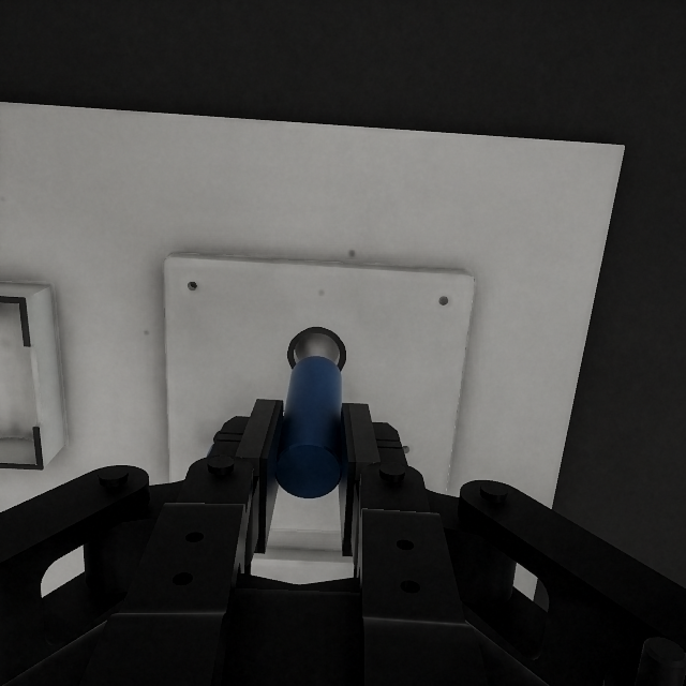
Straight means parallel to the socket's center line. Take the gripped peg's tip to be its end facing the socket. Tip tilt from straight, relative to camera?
4° toward the camera.
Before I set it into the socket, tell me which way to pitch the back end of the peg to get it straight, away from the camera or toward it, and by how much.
Toward the camera by 4°
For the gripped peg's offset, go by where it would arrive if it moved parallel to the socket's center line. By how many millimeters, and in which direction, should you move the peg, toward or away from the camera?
5.2 mm away from the camera
